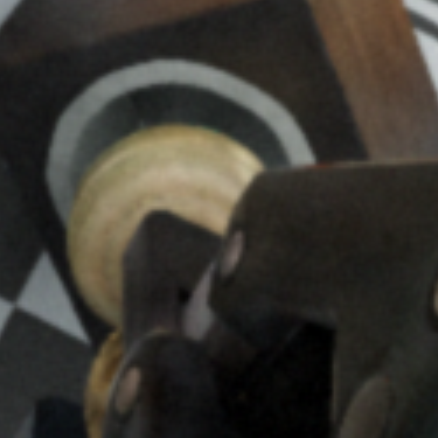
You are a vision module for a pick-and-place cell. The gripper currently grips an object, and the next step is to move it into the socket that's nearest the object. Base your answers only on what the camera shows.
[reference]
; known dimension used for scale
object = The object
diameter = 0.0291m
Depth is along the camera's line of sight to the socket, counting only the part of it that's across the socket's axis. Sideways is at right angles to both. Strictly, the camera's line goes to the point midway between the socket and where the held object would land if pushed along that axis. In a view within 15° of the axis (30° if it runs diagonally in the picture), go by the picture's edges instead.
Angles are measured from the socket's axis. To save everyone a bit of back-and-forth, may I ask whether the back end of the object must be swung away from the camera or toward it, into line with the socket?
Away
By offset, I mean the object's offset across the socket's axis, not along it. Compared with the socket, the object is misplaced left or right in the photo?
Right
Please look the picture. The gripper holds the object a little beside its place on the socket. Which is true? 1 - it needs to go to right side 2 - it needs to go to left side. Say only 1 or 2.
2
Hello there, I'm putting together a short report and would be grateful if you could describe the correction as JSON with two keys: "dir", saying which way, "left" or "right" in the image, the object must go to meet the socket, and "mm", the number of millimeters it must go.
{"dir": "left", "mm": 0.8}
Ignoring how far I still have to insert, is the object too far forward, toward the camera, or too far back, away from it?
It's too far back.
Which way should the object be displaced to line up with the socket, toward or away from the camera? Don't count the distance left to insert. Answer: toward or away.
toward
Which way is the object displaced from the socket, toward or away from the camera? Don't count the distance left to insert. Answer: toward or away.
away
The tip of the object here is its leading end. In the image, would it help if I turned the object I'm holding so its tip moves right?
Yes
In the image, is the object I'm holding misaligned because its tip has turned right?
No
